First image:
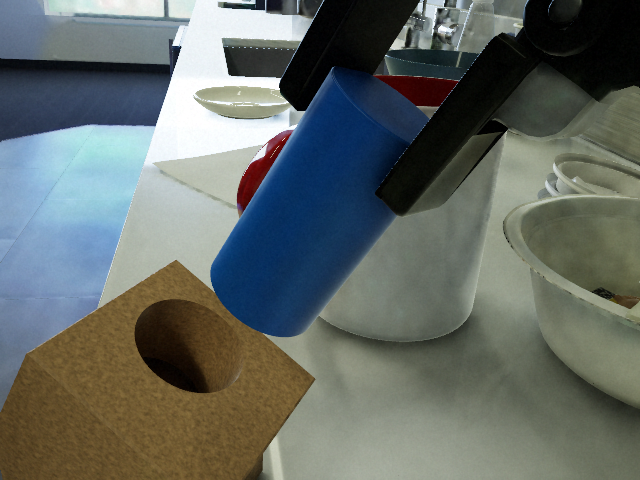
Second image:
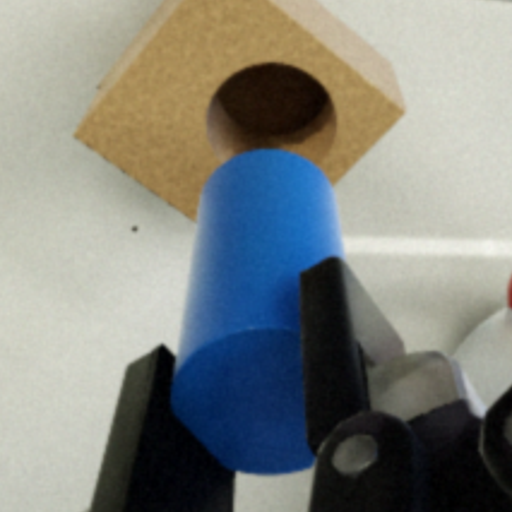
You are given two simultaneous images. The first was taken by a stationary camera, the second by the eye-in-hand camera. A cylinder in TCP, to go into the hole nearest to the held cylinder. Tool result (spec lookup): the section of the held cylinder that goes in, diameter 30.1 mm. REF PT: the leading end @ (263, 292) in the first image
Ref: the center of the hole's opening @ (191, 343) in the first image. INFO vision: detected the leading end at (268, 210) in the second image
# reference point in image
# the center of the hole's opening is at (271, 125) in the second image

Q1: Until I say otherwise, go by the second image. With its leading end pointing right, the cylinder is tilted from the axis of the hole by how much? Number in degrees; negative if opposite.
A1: -1
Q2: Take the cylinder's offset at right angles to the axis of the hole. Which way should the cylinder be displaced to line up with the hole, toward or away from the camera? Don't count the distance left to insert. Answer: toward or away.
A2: toward
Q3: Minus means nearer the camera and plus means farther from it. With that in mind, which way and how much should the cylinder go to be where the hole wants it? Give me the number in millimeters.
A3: -9 mm
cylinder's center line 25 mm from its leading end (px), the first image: (312, 222)
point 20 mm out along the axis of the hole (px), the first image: (223, 296)
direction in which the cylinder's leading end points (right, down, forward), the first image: [-0.52, 0.70, 0.49]
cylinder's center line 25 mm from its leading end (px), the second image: (267, 279)
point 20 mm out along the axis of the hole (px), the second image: (269, 163)
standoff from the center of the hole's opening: 25 mm
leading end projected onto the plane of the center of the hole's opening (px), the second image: (270, 159)
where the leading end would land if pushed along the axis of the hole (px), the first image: (221, 349)
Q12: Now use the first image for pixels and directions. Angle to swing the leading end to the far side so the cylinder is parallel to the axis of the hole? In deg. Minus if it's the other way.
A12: 1
